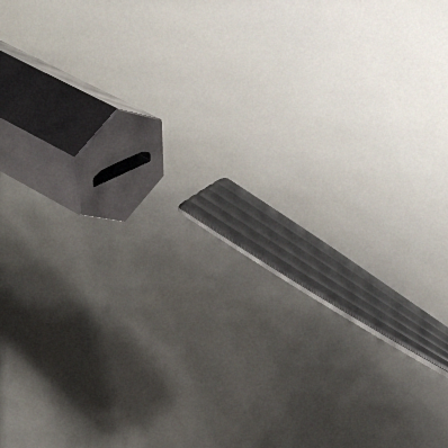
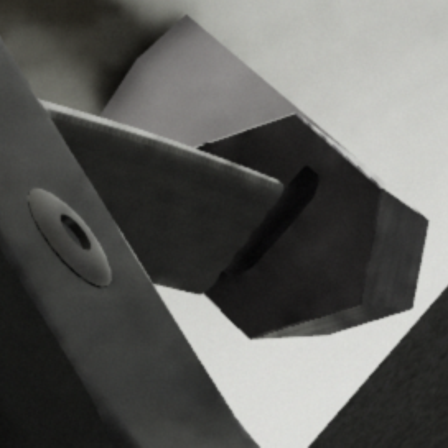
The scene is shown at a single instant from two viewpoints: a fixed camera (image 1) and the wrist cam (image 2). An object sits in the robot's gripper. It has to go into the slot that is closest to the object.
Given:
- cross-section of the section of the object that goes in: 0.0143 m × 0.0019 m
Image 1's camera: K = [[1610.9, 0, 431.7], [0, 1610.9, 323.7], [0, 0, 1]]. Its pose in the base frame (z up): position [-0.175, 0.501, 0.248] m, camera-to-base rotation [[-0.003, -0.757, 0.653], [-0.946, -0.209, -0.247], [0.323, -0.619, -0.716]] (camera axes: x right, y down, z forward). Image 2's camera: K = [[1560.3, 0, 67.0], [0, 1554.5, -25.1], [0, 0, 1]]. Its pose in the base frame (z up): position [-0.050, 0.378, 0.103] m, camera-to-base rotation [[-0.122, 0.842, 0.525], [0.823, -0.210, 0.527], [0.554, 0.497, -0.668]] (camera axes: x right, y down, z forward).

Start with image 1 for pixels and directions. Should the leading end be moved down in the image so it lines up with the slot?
Yes
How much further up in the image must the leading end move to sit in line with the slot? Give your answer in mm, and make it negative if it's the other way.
-2.9
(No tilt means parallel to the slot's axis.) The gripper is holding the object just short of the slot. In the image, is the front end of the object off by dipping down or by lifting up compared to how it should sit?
up
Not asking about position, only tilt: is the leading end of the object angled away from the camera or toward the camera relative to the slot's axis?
Toward
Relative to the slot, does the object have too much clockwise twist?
No.
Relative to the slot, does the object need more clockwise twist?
Yes.
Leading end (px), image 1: (199, 191)
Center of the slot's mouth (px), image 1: (122, 167)
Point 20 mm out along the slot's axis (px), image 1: (190, 202)
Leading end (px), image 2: (243, 239)
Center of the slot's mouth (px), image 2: (272, 224)
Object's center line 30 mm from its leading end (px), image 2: (110, 197)
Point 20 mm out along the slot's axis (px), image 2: (237, 213)
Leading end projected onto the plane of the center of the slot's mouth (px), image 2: (279, 248)
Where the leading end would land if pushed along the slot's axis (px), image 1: (127, 154)
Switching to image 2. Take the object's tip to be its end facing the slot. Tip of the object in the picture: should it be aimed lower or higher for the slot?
higher
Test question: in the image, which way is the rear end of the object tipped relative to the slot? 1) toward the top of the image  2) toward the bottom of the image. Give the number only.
1
